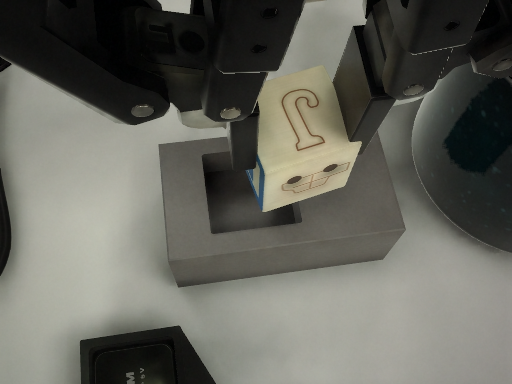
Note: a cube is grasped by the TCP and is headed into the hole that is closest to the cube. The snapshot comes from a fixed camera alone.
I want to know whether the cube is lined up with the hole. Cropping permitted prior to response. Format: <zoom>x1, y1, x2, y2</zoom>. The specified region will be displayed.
<zoom>160, 0, 470, 310</zoom>
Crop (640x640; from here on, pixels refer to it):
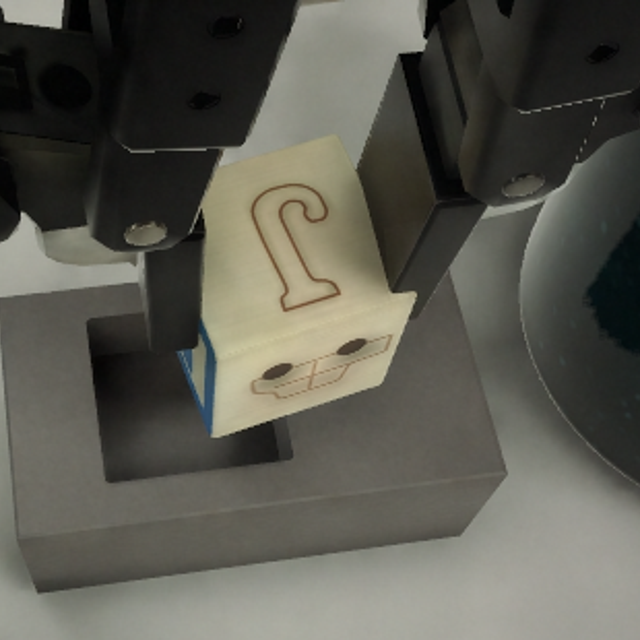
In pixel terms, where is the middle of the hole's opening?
(187, 387)
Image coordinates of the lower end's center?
(265, 335)
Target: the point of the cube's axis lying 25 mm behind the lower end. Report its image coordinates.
(277, 256)
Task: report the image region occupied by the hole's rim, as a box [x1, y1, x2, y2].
[85, 298, 294, 483]
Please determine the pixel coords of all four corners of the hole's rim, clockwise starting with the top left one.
(85, 318), (262, 298), (294, 459), (105, 483)
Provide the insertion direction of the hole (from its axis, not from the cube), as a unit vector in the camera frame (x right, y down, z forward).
[-0.03, 0.43, 0.90]
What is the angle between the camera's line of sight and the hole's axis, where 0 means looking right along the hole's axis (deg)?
26°
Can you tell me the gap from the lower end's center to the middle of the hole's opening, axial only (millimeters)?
14.1 mm
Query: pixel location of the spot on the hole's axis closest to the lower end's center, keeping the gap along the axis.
(188, 349)
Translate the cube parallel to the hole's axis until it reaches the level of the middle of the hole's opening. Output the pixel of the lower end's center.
(258, 373)
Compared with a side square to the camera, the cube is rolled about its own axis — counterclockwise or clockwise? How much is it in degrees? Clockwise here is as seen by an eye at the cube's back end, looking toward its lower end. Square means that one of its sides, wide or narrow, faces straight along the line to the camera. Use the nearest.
Counterclockwise, 29°
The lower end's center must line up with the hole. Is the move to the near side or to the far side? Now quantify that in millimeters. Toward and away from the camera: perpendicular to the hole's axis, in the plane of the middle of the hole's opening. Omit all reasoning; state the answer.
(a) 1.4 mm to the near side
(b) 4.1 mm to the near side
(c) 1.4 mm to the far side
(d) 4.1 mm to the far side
b
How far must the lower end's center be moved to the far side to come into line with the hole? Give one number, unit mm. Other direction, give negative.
-4.1
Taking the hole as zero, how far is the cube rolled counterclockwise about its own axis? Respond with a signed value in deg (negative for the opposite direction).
11
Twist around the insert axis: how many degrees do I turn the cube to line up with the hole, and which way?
11°, clockwise
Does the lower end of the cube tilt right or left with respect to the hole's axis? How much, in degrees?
Right, 1°
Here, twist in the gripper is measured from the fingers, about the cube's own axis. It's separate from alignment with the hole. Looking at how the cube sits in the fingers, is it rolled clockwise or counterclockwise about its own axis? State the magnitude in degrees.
Counterclockwise, 10°
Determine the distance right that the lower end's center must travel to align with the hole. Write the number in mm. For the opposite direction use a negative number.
-12.2
